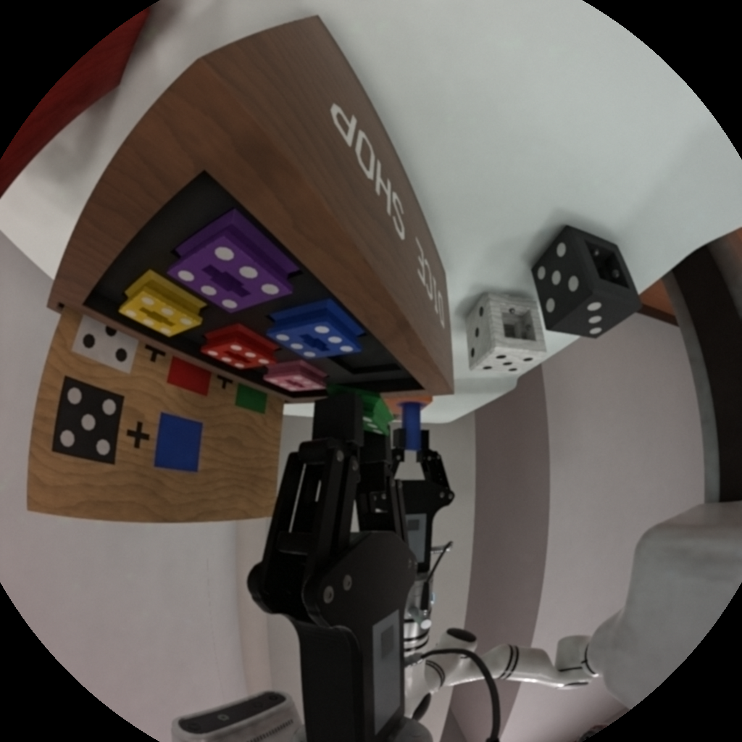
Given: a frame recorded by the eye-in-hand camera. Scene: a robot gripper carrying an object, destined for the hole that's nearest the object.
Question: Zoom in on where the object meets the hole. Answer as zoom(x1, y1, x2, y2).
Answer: zoom(280, 310, 430, 460)
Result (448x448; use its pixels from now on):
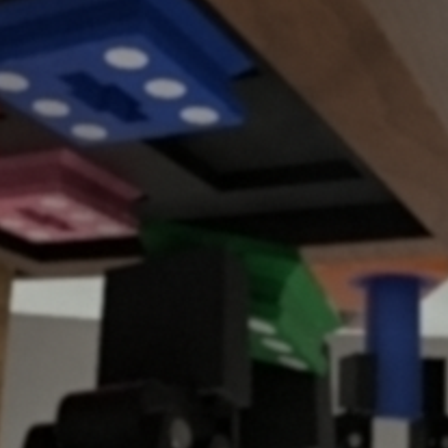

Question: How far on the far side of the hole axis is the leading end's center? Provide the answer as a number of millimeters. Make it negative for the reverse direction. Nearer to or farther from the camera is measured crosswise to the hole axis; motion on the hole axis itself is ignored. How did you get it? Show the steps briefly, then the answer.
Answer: Leading end at (250, 265), hole at (257, 159)
Gap along the axis ≈ 18.5 mm
Pushed straight in, it lands at (256, 149)
Its miss has a component of 9.4 px closer to the camera
Scale that way ≈ 2.19 px/mm
Offset = 9.4 / 2.19 = 4.3 mm
So: -4.3

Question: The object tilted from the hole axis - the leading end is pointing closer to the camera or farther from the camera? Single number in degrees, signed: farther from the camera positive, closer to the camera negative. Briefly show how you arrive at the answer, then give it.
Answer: If it were straight, the object would be seen about 77° from end-on
It's seen about 73° from end-on
Its back end leans 77 - 73 = 4° closer to the camera, so its leading end points farther from the camera
So: 4

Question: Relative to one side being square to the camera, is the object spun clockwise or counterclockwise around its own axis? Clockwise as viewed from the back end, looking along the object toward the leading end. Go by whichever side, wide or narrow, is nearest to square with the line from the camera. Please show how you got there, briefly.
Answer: Across its leading end, its midline runs from (180, 249) to (325, 281)
Square to the camera, that would run from (173, 237) to (326, 292)
So it's rolled about 25° counterclockwise
So: counterclockwise

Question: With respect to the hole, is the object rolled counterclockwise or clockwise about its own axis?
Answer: clockwise

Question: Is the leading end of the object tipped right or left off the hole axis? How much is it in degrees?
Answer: right, 16°

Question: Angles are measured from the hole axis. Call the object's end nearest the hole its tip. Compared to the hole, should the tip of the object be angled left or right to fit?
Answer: Left.

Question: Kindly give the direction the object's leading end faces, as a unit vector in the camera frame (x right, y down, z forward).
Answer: [0.32, -0.87, 0.38]

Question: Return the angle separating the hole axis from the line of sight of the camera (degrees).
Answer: 70°

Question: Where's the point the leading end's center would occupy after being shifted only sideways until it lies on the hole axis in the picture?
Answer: (251, 271)

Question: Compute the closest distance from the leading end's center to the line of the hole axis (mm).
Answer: 4.3 mm
